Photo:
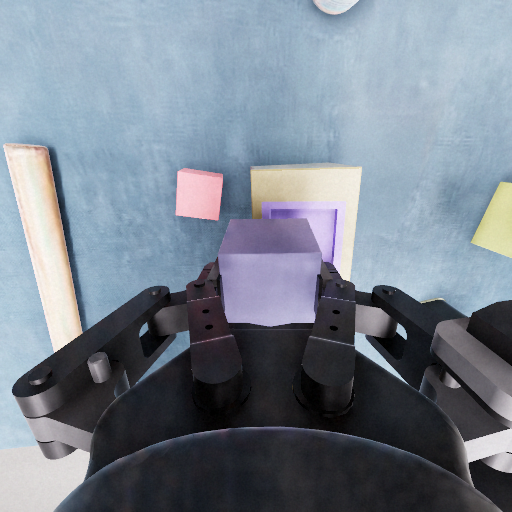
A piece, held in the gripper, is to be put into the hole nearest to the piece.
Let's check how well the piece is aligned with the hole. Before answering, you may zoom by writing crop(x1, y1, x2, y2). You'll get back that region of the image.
crop(150, 120, 380, 350)
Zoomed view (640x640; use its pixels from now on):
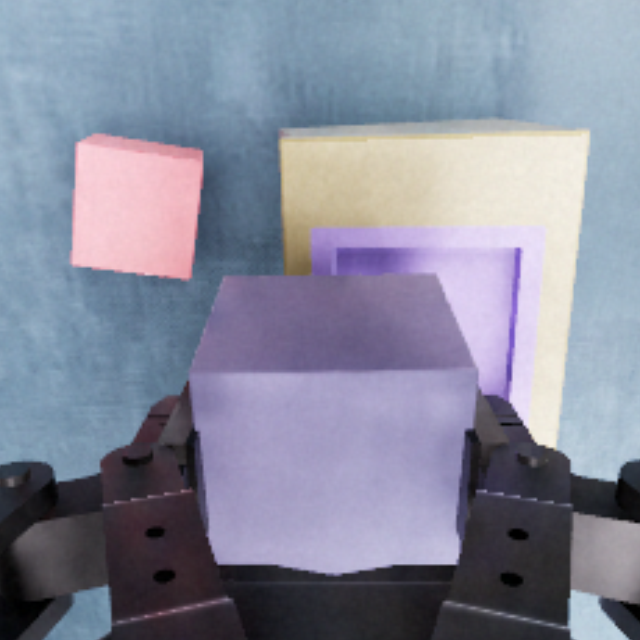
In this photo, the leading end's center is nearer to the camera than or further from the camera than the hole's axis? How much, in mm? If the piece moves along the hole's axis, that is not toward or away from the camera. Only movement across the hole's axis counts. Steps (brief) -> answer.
Leading end at (330, 369), hole at (421, 337)
Gap along the axis ≈ 29.0 mm
Pushed straight in, it lands at (342, 335)
Its miss has a component of 11.7 px further from the camera
Scale that way ≈ 3.36 px/mm
Offset = 11.7 / 3.36 = 3.5 mm
Answer: Further, 3.5 mm
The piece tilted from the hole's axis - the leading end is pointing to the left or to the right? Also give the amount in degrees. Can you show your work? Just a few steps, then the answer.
Leading end at (330, 369)
50 mm back along its center line: (332, 490)
If it were straight, that would be at (297, 460)
The difference has a component of 39.6 px to the right
At about 5.38 px/mm, that's 39.6 / 5.38 = 7.4 mm
Its tail end leans asin(7.4 / 50) = 9° that way, so its leading end points to the left
Answer: Left, 9°
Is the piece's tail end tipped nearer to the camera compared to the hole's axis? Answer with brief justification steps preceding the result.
If it were straight, the piece would be seen about 21° from end-on
It's seen about 27° from end-on
Its tail end leans 27 - 21 = 6° further from the camera, so its leading end points nearer to the camera
Answer: No
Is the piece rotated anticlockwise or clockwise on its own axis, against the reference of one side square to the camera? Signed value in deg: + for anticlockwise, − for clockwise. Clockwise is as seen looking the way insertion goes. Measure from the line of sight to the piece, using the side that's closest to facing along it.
-1
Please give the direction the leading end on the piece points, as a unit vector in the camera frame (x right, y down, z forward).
[0.03, -0.46, 0.89]
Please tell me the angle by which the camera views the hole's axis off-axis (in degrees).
17°
